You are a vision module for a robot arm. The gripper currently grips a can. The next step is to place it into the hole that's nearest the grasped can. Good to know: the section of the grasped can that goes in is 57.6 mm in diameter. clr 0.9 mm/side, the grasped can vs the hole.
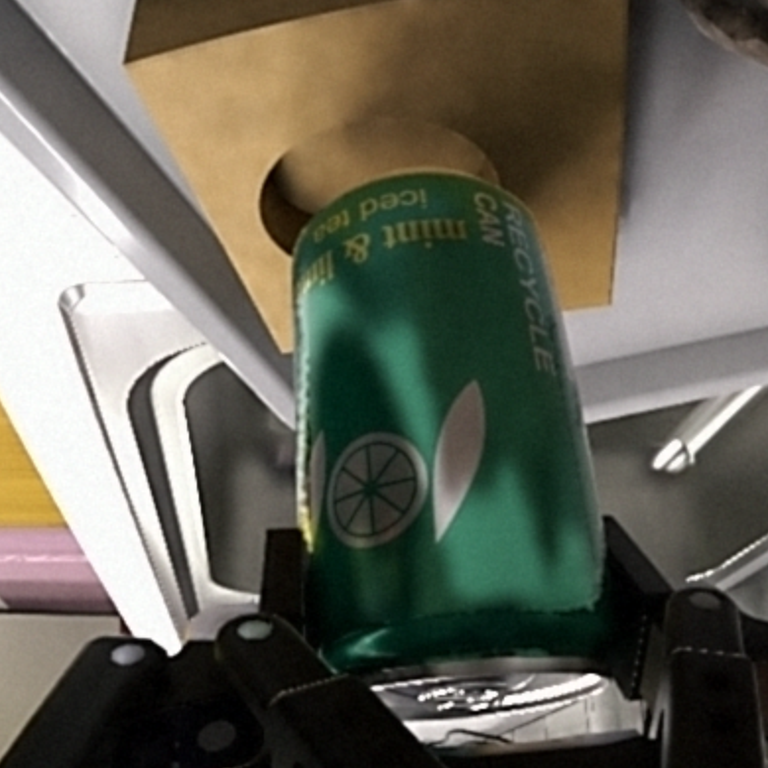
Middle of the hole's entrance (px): (380, 206)
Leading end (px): (414, 234)
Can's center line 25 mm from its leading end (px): (426, 322)
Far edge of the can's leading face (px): (420, 293)
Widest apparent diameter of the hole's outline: 242 px
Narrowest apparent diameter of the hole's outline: 160 px
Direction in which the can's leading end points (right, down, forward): [-0.03, -0.92, 0.40]
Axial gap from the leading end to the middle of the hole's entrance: 14 mm
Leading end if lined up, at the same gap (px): (384, 250)
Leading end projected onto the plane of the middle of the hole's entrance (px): (408, 189)
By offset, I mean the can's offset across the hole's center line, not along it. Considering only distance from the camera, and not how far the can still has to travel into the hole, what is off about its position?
It is too close to the camera
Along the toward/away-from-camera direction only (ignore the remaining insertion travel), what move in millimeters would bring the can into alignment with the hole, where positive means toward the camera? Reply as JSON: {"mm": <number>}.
{"mm": -5}
